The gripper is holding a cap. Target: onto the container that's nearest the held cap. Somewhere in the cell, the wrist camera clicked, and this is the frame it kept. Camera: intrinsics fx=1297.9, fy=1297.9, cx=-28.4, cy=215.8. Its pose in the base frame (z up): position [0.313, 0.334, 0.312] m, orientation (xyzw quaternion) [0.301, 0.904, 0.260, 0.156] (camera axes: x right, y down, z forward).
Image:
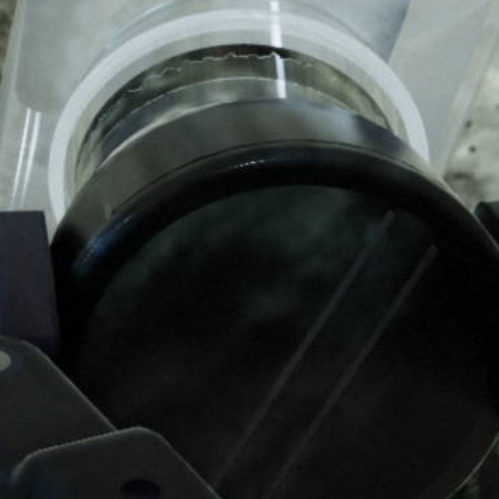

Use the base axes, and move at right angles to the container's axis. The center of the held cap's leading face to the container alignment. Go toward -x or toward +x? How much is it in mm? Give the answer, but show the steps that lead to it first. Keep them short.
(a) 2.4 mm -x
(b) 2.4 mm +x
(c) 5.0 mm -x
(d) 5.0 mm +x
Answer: Move to the right ≈ -1.3 mm, along [-0.87, 0.48, 0.00]
Move further from the camera ≈ 2.7 mm, along [0.48, 0.87, 0.00]
x: -1.3 × -0.87 + 2.7 × 0.48 = 2.4 mm
Answer: b

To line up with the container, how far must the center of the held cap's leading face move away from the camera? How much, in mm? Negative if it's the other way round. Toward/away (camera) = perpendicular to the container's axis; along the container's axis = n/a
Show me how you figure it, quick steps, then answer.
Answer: Leading end at x=252, y=301, container at x=238, y=243
Gap along the axis ≈ 16.6 mm
Pushed straight on, it lands at x=246, y=227
Its miss has a component of 16.1 px nearer to the camera
Scale that way ≈ 5.88 px/mm
Offset = 16.1 / 5.88 = 2.7 mm
Answer: 2.7

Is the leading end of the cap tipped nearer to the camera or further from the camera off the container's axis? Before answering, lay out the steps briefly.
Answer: If it were straight, the cap would be seen about 38° from end-on
It's seen about 28° from end-on
Its back end leans 38 - 28 = 10° nearer to the camera, so its leading end points further from the camera
Answer: further

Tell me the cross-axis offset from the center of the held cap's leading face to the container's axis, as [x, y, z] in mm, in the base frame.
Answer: [2.5, 1.8, 0.0]

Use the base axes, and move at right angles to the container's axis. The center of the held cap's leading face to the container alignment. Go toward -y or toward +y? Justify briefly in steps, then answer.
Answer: Move to the right ≈ -1.3 mm, along [-0.87, 0.48, 0.00]
Move further from the camera ≈ 2.7 mm, along [0.48, 0.87, 0.00]
y: -1.3 × 0.48 + 2.7 × 0.87 = 1.7 mm
Answer: +y

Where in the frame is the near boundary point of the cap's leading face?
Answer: x=231, y=98

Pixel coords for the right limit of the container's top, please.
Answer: x=422, y=231

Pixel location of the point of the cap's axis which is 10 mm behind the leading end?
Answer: x=267, y=337

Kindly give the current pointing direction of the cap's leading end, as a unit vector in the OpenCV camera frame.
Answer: [0.02, -0.38, 0.92]

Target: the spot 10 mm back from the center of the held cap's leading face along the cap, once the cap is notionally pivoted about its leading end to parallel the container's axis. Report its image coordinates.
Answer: x=257, y=352
